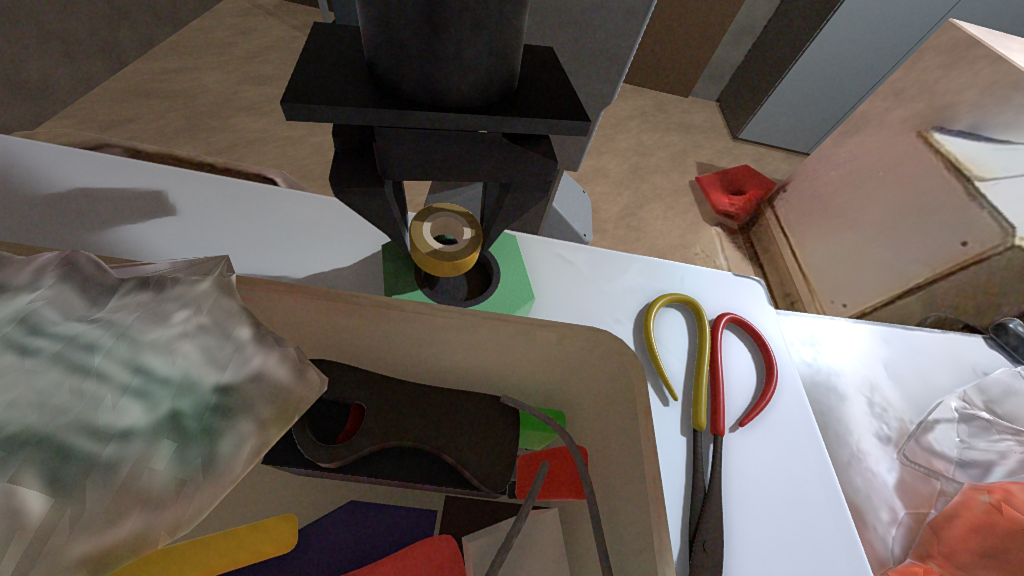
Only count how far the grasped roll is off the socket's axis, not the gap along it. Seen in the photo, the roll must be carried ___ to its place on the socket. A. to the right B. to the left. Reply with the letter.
A

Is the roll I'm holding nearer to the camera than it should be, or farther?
It's farther than it should be.

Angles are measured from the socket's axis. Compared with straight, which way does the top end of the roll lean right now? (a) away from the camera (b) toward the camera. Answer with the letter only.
b

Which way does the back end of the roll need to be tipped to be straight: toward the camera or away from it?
The back end needs to be tipped away from the camera.

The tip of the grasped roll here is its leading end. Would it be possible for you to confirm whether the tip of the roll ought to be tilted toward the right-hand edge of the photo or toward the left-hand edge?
It ought to be tilted toward the right-hand edge.

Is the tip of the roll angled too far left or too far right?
Too far left

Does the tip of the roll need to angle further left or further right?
Further right
